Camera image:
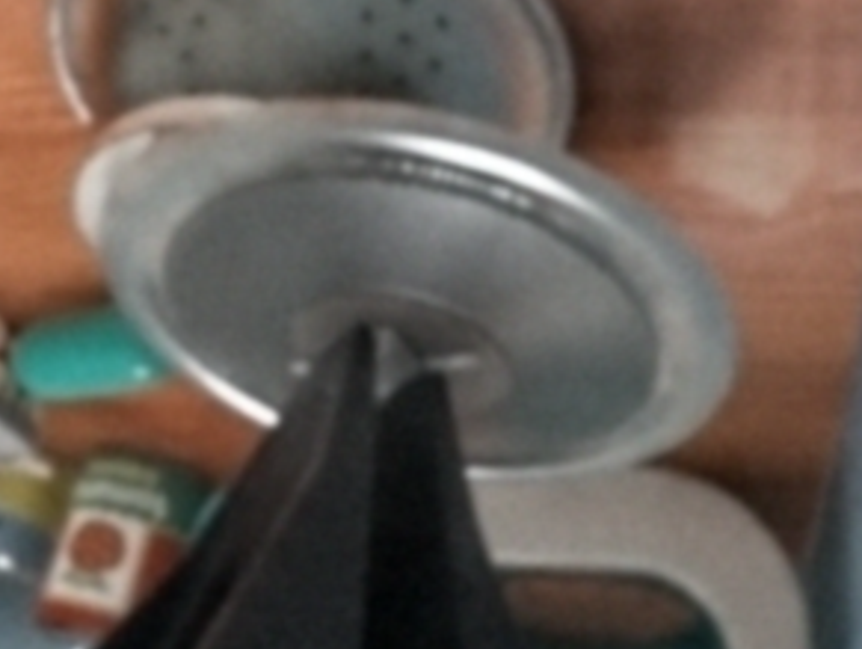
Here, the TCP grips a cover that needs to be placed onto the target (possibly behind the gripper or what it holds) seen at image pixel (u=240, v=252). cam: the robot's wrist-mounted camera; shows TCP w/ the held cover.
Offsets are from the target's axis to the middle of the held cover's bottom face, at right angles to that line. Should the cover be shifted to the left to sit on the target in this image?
Yes
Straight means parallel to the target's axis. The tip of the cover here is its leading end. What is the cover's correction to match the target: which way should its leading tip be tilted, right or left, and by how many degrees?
Left, 2 degrees
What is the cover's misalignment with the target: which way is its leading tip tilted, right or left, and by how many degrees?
Right, 2 degrees
